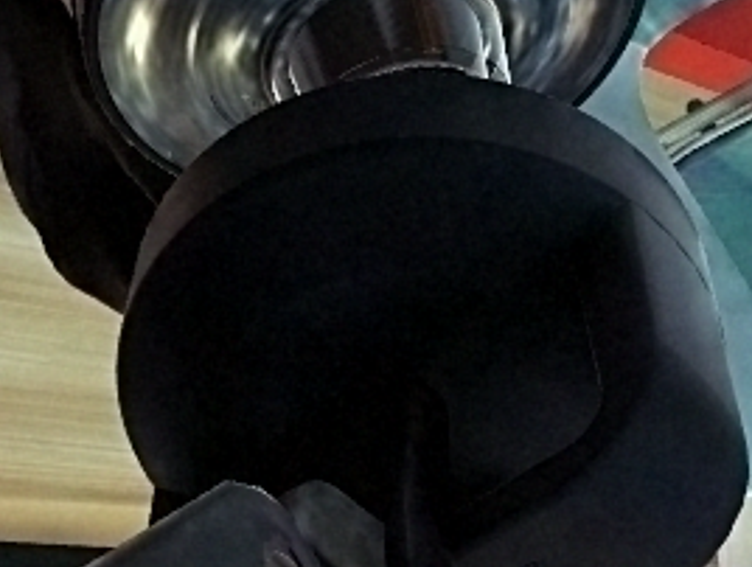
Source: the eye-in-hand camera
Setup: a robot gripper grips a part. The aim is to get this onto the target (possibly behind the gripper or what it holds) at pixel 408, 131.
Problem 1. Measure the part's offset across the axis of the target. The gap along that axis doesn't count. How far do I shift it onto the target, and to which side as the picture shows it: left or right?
5 mm to the right
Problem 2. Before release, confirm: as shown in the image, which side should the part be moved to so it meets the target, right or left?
Right
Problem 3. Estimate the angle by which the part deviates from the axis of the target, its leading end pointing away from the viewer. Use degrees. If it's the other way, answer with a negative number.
22
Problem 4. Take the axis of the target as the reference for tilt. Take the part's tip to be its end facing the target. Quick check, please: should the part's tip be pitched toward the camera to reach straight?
Yes
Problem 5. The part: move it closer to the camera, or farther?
Closer
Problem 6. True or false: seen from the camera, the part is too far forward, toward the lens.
False
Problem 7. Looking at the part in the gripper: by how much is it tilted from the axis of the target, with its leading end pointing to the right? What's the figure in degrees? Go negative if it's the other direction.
9
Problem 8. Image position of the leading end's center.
(425, 328)
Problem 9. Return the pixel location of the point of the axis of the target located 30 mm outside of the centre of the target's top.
(465, 324)
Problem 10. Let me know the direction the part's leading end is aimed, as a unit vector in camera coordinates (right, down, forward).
[-0.05, -0.62, 0.78]
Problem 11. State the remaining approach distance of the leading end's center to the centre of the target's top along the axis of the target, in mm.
18 mm
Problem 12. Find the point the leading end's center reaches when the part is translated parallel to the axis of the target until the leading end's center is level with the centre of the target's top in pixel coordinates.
(394, 219)
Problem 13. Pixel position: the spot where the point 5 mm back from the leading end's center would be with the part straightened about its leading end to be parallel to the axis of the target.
(434, 359)
